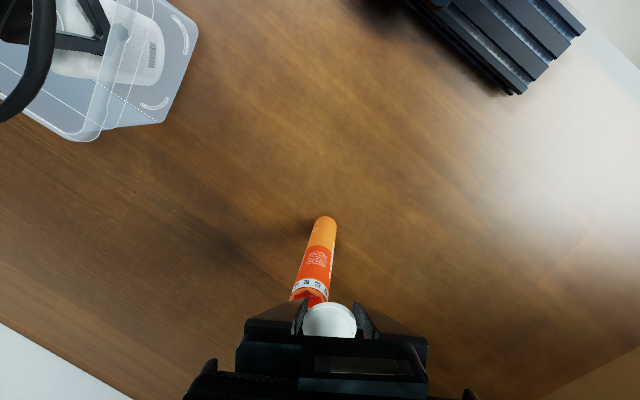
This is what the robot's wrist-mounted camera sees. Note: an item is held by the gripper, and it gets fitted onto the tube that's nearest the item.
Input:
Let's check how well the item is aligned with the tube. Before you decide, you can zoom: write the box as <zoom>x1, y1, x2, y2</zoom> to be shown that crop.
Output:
<zoom>260, 240, 410, 390</zoom>
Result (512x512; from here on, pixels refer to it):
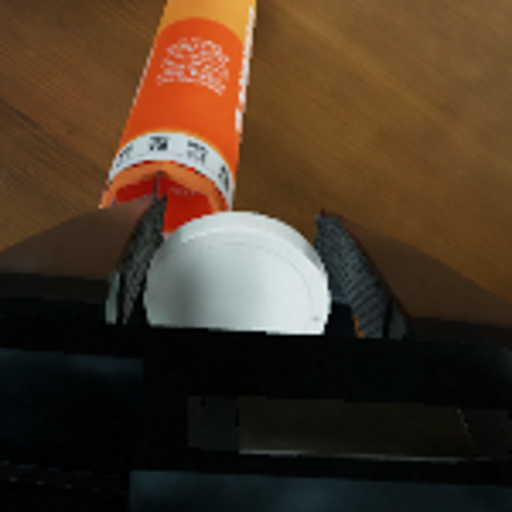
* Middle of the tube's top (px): (162, 226)
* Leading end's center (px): (236, 285)
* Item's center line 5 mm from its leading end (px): (236, 306)
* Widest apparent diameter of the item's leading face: 179 px
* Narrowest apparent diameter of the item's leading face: 145 px
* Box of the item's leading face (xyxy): [147, 210, 326, 356]
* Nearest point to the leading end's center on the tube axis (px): (149, 283)
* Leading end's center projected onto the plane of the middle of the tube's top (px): (242, 227)

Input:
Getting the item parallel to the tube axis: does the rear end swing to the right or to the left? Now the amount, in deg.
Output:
4° left

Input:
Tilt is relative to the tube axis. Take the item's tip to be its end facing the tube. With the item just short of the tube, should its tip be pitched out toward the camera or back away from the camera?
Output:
Out toward the camera

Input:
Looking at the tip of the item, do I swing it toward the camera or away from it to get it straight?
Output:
Toward

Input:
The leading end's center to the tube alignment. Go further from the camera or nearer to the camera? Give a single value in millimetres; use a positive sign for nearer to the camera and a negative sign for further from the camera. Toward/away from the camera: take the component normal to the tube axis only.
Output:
-3.7

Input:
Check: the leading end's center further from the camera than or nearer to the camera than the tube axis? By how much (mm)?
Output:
3.7 mm nearer
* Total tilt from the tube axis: 5°
